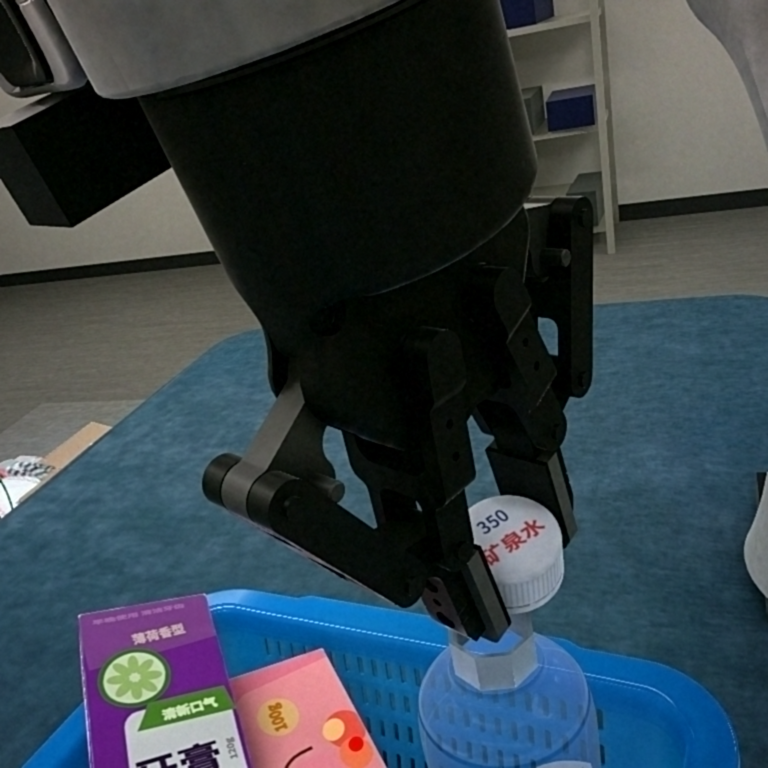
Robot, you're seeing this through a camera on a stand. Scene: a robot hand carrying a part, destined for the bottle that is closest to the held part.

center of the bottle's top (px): (489, 625)
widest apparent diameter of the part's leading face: 106 px
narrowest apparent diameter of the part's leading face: 88 px
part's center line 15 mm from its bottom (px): (506, 538)
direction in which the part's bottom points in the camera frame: [0.17, 0.74, 0.65]
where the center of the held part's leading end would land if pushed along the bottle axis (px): (514, 596)
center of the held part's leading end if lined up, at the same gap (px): (484, 596)
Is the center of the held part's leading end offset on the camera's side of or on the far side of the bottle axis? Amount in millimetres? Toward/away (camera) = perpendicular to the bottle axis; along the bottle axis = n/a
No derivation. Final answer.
far side, 12 mm
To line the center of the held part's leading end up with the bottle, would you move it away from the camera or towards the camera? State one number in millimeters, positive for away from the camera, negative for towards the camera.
-12
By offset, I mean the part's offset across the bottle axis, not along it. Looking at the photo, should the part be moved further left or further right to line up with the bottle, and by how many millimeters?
Further left, 9 mm
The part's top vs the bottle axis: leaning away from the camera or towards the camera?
towards
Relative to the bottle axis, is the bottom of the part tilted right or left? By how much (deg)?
left, 1 deg
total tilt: 16 deg
